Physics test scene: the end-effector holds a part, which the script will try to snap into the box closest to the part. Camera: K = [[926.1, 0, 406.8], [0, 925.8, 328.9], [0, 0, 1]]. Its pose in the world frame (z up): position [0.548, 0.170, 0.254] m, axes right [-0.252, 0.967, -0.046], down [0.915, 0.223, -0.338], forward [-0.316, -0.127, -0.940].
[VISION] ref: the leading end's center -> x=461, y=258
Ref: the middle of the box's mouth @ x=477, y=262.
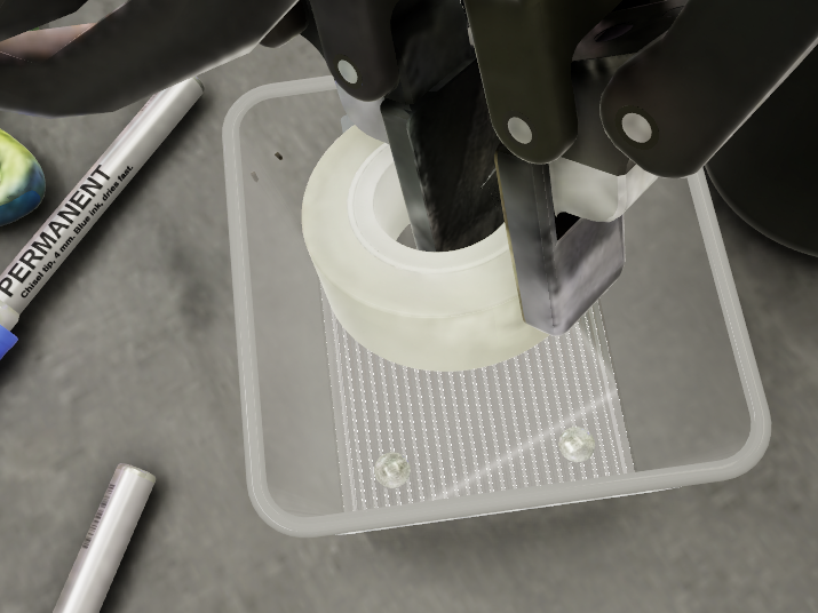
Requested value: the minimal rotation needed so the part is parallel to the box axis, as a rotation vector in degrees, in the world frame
[-10, 10, 0]
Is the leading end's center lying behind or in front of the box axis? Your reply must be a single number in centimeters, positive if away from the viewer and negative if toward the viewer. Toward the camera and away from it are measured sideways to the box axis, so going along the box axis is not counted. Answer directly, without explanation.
-0.29
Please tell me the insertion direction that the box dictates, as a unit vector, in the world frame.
[0.00, 0.00, -1.00]
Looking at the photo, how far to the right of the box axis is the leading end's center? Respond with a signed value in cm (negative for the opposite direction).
-0.32
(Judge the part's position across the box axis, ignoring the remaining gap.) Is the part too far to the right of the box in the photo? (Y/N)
N
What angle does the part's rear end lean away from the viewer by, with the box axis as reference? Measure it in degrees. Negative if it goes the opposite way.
12
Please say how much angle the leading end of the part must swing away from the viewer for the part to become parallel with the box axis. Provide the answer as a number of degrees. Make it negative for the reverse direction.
12
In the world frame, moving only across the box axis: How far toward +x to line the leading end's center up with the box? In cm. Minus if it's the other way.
-0.35
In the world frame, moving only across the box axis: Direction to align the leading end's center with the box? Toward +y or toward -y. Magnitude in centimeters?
0.26 cm +y
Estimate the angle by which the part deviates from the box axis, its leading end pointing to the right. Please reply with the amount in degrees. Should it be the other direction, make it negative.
7
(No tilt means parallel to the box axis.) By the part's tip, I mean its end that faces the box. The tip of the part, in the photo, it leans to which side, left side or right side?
right
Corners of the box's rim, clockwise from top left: x=234, y=100, x=653, y=41, x=764, y=455, x=267, y=524
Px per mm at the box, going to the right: 4.9
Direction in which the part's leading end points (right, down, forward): [0.16, 0.53, 0.83]
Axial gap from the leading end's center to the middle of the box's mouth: 0.85 cm
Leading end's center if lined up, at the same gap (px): x=478, y=245
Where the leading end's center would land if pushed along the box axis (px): x=460, y=275
